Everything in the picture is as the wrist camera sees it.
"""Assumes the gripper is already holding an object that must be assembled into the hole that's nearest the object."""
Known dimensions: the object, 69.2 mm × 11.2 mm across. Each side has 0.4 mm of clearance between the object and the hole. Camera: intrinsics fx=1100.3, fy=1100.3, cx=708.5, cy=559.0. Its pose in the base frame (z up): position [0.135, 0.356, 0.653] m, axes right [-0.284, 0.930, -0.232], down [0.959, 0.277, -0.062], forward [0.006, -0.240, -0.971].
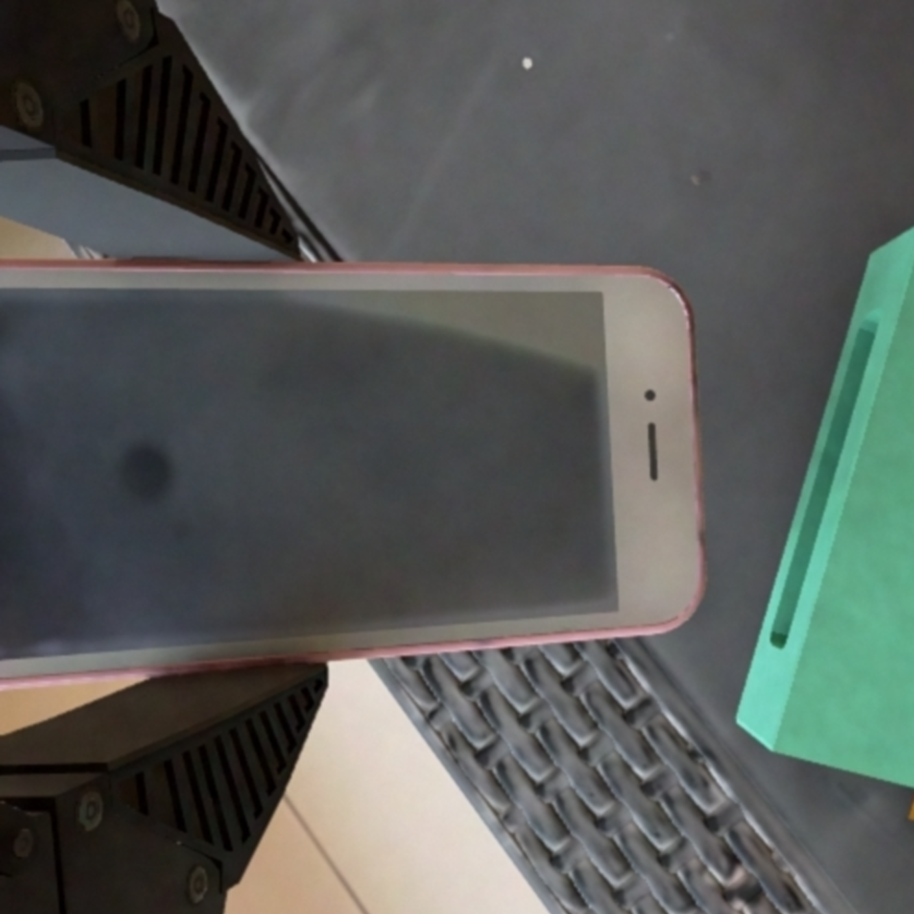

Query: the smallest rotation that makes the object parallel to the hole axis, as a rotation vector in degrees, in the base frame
[5, -9, -17]
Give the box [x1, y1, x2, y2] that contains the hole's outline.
[767, 305, 884, 651]
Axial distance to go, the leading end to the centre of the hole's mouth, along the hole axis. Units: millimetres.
26.4 mm
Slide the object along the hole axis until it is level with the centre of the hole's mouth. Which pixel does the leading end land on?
x=820, y=490
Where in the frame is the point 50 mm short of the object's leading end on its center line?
x=432, y=460
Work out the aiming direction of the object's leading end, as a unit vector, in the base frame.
[-0.33, 0.80, -0.50]
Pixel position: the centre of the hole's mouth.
x=824, y=478
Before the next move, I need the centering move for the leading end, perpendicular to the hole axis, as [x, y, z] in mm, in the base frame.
[-2.4, 0.1, 0.2]
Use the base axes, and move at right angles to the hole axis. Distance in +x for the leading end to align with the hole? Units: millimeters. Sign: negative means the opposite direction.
-2.4
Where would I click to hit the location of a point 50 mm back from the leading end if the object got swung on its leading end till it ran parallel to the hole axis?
x=442, y=370
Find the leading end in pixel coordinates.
x=696, y=450
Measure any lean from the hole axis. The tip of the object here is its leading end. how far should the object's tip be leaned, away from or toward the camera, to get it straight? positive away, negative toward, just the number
-7°
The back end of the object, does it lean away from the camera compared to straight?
No
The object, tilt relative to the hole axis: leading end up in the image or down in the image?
up
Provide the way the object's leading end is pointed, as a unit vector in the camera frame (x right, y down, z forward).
[0.96, -0.06, 0.29]
